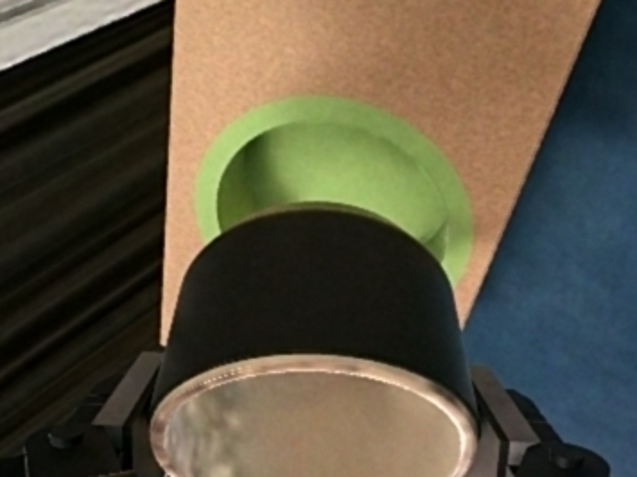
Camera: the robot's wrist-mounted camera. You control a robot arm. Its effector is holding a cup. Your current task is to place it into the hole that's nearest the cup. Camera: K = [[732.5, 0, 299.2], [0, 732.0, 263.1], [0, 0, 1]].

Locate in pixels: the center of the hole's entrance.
(328, 227)
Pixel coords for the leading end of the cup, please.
(316, 279)
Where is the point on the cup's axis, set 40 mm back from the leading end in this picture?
(312, 447)
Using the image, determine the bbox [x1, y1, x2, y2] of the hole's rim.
[216, 120, 448, 317]
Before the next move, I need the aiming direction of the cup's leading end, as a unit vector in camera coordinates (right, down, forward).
[0.03, -0.74, 0.67]
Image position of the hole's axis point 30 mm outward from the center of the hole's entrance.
(300, 301)
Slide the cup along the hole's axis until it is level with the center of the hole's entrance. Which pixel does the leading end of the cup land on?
(344, 201)
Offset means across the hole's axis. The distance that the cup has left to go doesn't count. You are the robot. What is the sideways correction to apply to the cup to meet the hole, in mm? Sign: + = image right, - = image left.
-2 mm
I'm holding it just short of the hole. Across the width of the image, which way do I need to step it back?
To the left.
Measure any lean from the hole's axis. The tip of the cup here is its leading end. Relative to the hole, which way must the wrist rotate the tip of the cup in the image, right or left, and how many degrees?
Right, 14 degrees
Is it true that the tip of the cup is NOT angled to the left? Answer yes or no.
no
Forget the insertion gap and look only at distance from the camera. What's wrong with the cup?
Too close to the camera.
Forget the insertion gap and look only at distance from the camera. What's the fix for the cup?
Move it away from the camera.
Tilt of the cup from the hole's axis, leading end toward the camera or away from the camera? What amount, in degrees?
toward, 7 degrees
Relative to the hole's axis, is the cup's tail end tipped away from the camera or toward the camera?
away
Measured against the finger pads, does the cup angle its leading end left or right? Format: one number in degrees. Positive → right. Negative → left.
0
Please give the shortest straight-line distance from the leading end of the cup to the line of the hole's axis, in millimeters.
10 mm
